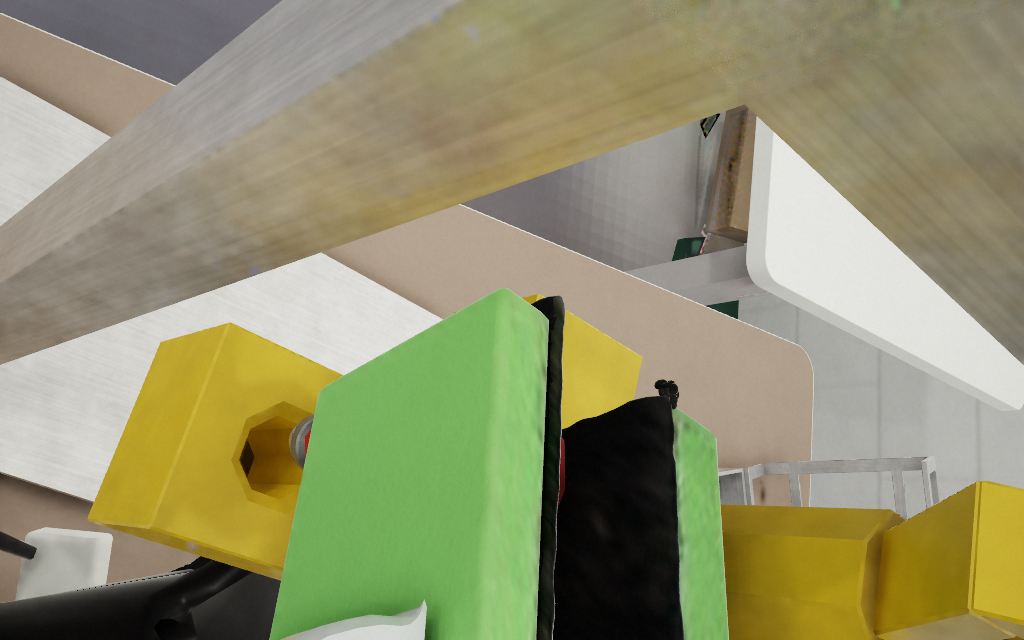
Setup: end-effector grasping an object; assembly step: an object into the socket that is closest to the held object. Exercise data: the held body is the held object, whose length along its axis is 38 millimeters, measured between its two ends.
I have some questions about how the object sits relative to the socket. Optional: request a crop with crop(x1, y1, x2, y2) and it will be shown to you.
crop(190, 310, 440, 560)
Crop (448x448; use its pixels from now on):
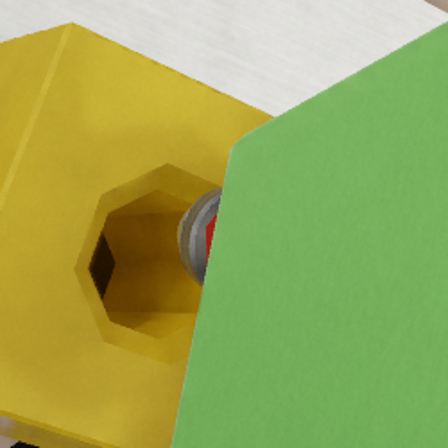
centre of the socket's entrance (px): [169, 263]
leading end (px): [202, 231]
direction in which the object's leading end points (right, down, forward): [-0.61, -0.02, 0.79]
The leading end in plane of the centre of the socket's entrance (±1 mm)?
yes
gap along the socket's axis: 1 mm
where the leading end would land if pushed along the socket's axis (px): [196, 232]
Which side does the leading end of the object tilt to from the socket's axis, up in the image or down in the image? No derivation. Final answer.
up
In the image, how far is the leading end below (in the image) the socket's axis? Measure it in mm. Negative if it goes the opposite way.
-2
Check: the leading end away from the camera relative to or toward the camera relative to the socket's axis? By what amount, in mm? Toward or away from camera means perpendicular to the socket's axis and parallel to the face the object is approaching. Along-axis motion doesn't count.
away, 2 mm
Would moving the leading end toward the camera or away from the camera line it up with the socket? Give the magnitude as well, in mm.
toward, 2 mm
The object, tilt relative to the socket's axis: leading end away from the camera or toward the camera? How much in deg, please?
away, 2.9 deg
